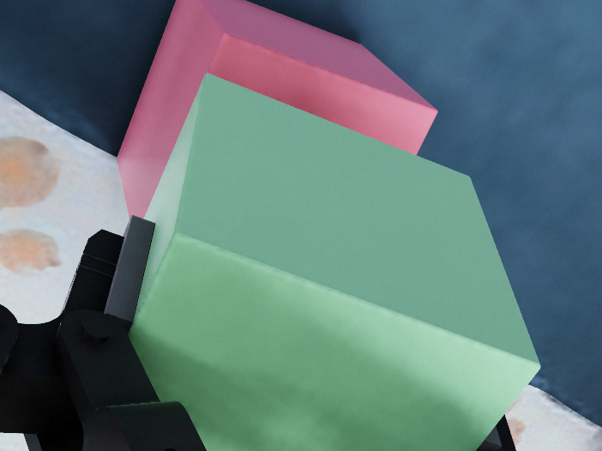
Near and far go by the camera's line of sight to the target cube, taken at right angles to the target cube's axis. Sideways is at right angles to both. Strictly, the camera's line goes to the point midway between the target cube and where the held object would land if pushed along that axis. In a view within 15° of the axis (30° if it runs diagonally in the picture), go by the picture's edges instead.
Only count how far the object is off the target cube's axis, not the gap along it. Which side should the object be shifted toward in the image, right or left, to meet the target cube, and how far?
Right, 8.9 mm
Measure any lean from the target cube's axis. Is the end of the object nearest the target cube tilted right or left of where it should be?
right
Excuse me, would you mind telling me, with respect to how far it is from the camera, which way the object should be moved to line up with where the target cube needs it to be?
Farther from the camera
